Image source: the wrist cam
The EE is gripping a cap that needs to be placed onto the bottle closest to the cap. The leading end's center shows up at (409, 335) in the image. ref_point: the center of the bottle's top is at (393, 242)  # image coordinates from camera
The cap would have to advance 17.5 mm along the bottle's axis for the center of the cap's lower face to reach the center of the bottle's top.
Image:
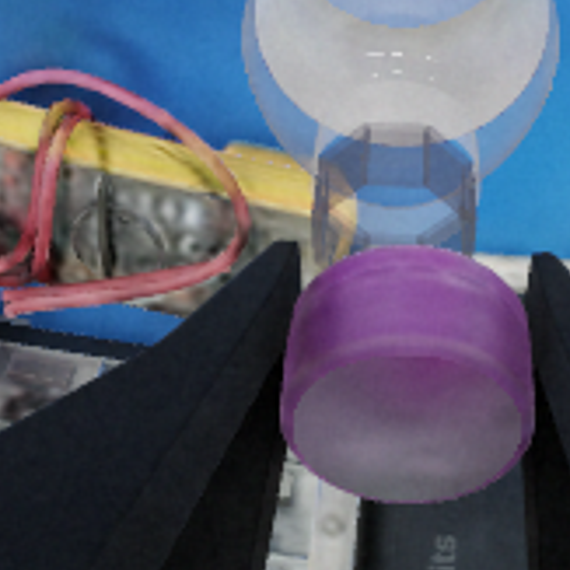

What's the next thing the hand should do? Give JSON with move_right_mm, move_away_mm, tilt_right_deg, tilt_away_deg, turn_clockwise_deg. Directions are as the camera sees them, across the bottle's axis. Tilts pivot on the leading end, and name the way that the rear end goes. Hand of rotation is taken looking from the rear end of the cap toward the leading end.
{"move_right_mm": -2.4, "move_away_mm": -0.3, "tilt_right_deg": 1, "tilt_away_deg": 6, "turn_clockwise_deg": 0}
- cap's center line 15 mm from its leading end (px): (407, 422)
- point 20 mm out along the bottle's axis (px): (390, 348)
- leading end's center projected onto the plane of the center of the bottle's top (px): (410, 244)
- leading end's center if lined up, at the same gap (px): (390, 333)
